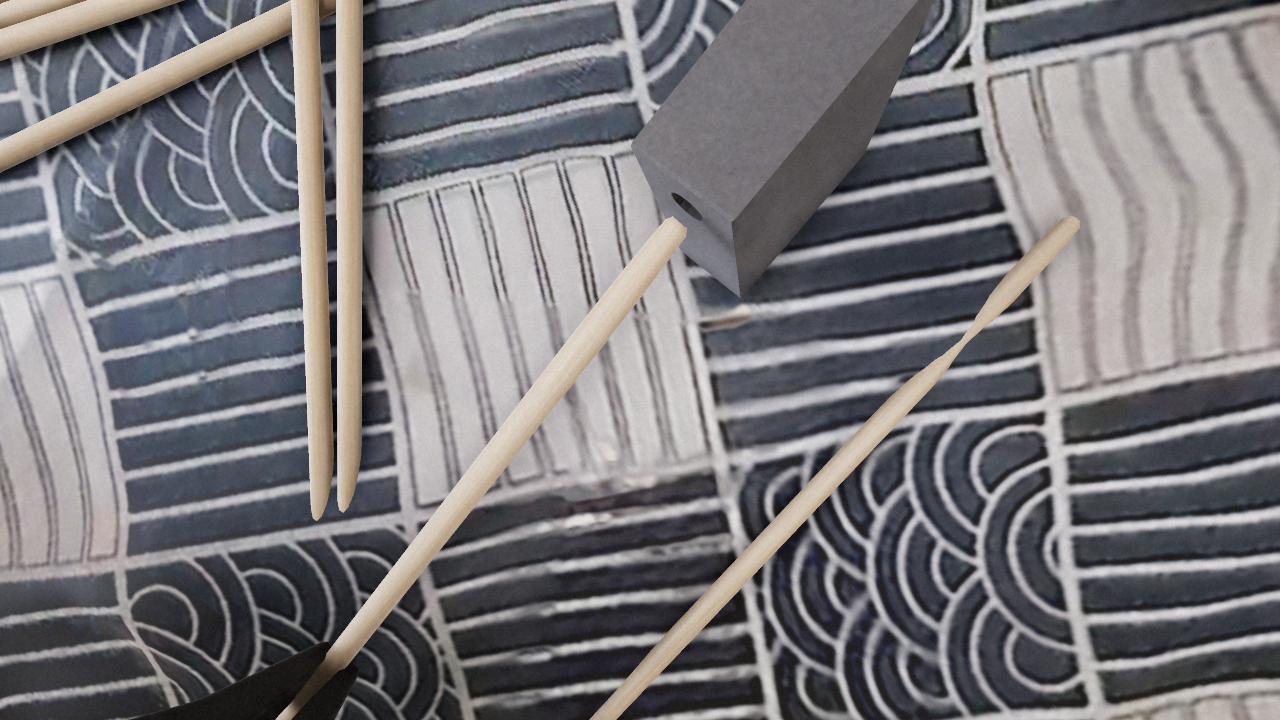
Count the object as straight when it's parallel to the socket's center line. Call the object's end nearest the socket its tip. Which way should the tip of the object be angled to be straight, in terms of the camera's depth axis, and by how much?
Away from the camera, 12°
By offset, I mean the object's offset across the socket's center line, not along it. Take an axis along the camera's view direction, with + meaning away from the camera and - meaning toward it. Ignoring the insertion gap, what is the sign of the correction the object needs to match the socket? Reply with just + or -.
+
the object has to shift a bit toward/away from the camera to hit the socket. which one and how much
away, 2.1 mm
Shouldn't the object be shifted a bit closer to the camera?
No
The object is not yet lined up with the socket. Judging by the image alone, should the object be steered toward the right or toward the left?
Toward the left
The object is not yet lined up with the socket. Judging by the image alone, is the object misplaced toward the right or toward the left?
Toward the right
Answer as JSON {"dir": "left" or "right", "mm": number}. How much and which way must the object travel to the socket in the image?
{"dir": "left", "mm": 0.6}
